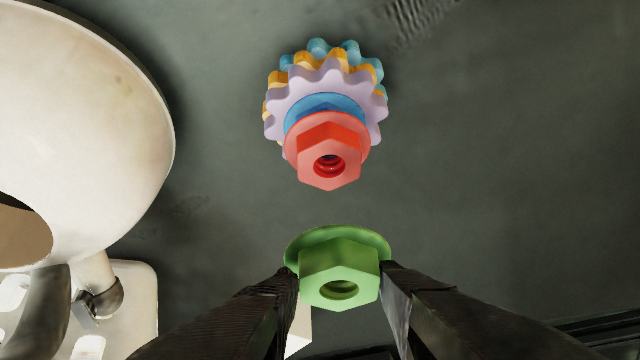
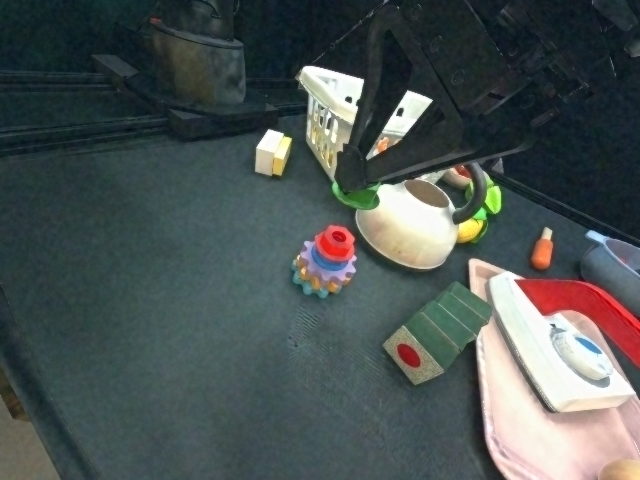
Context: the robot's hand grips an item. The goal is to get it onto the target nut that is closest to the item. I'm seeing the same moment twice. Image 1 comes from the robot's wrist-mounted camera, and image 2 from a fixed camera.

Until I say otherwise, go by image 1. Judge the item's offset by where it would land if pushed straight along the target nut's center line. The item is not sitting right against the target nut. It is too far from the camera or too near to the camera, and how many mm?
Too far from the camera, by 1.8 mm.
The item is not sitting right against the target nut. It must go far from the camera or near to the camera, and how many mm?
Near to the camera, by 1.8 mm.
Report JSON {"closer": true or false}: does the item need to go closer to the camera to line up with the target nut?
{"closer": true}
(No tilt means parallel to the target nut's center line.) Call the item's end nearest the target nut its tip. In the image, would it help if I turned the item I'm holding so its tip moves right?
No
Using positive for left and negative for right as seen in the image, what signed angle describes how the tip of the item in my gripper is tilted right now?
-2°
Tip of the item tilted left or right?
Right
